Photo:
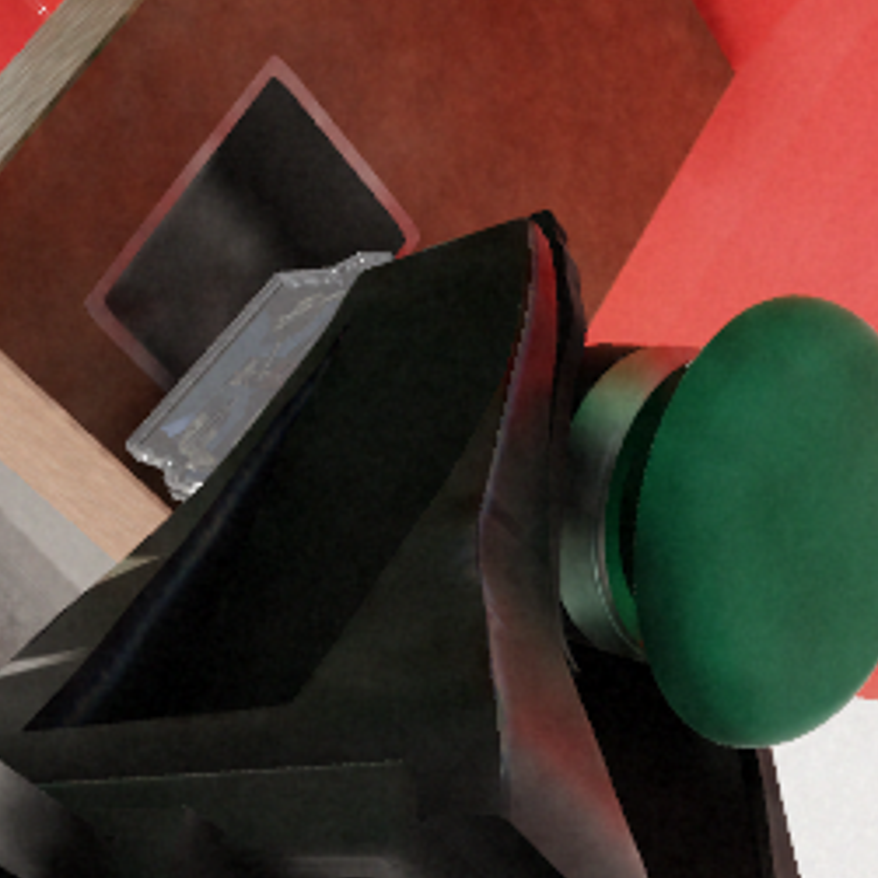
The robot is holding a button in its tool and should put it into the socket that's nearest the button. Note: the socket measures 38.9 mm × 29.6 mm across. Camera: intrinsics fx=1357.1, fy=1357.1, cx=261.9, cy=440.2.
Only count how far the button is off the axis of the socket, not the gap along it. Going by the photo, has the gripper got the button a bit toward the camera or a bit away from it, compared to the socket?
A bit toward the camera, 2.8 mm.
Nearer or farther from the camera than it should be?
nearer
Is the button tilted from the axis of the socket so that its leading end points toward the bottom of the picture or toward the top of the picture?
up
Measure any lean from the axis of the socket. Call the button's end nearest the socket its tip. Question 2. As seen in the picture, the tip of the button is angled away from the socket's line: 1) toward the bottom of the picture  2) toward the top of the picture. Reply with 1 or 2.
2
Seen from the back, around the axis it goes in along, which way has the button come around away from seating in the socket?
Clockwise
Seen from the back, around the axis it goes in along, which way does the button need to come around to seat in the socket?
Counterclockwise
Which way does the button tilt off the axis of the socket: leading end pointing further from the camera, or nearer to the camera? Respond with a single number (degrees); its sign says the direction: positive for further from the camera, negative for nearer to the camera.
-1
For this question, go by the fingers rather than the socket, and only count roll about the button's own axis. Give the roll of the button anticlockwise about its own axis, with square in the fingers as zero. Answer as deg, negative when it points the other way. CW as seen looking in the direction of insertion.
-7
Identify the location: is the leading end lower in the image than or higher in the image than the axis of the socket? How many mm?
lower, 21.1 mm
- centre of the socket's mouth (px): (267, 267)
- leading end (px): (264, 437)
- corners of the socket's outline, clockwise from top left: (274, 71), (409, 237), (259, 463), (99, 302)
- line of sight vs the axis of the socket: 37 degrees
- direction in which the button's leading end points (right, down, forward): [-0.60, -0.10, 0.79]
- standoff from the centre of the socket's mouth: 1.6 mm
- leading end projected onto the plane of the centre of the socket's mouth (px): (257, 437)
